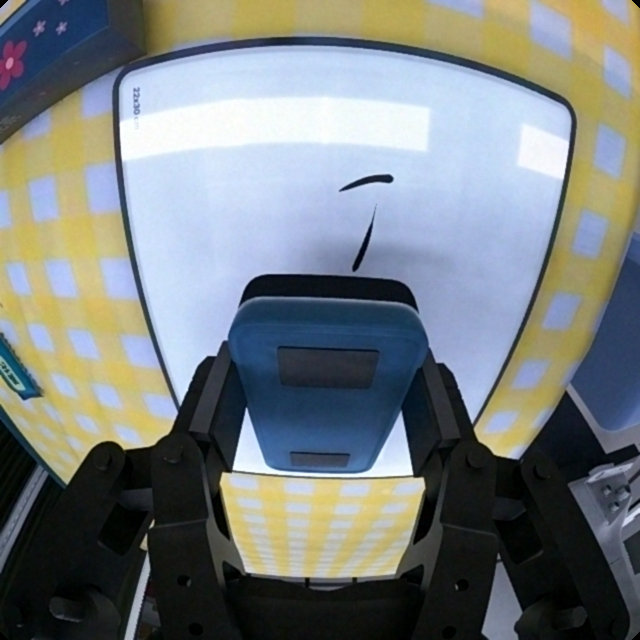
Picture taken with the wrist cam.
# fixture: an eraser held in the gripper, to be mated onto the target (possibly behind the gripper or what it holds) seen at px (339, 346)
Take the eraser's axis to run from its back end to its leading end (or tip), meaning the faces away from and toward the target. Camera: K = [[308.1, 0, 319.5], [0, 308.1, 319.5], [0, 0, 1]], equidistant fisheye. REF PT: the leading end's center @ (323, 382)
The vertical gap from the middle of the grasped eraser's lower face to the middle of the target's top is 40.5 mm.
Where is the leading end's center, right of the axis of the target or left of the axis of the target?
Left

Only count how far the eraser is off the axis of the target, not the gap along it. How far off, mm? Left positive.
8 mm

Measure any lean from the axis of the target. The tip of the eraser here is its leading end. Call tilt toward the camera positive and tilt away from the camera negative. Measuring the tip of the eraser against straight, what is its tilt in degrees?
+11°

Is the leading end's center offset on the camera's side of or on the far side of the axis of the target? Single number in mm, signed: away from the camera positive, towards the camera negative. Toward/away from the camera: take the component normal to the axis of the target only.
-12

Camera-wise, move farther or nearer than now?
Farther

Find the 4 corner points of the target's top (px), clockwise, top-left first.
(111, 68), (580, 104), (445, 474), (202, 468)

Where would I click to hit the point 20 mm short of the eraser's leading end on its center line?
(322, 424)

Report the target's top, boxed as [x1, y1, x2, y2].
[111, 68, 580, 474]

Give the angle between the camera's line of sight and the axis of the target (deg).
38°

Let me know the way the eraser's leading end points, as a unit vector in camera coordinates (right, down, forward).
[0.03, -0.68, 0.73]

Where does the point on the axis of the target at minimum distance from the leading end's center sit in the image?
(342, 400)

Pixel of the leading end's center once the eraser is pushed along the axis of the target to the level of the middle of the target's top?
(324, 329)

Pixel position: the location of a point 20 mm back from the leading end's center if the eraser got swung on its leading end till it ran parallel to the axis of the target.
(323, 418)

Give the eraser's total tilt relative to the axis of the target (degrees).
11°
